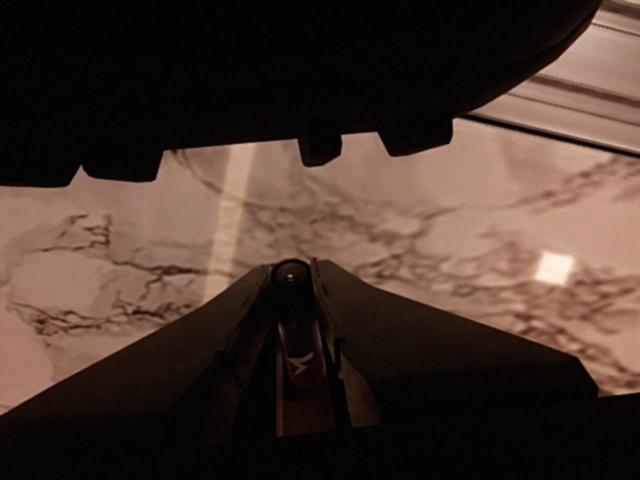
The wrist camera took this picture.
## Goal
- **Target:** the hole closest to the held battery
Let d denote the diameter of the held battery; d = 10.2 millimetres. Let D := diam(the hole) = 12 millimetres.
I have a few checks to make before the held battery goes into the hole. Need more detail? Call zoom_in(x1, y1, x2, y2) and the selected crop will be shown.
zoom_in(230, 290, 370, 430)
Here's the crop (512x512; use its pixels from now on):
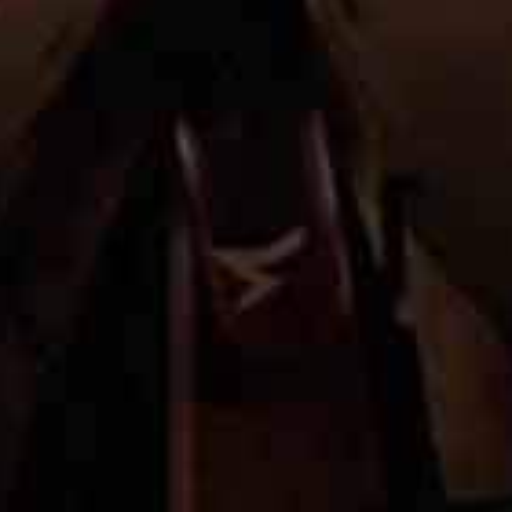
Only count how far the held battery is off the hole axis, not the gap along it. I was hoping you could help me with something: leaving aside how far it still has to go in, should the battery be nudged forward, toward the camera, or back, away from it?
forward
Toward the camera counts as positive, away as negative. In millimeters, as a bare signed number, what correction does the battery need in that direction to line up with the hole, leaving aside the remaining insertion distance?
2
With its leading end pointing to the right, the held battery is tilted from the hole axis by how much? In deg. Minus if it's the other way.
-1
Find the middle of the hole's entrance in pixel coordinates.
(243, 337)
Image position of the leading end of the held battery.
(284, 308)
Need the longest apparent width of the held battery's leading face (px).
131
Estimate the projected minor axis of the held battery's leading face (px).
114
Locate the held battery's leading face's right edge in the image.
(347, 293)
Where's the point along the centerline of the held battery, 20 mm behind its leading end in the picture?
(259, 158)
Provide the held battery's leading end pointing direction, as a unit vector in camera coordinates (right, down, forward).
[0.07, 0.71, 0.70]
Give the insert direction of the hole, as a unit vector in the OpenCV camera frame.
[0.09, 0.72, 0.69]
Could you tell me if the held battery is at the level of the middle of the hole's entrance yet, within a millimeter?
Yes
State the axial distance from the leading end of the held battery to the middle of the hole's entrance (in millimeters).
0
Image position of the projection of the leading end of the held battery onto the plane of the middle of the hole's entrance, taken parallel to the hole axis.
(284, 308)
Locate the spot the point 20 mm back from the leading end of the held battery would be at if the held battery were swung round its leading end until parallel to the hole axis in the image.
(253, 157)
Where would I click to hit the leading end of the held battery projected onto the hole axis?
(243, 337)
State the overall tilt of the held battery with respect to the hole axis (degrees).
1
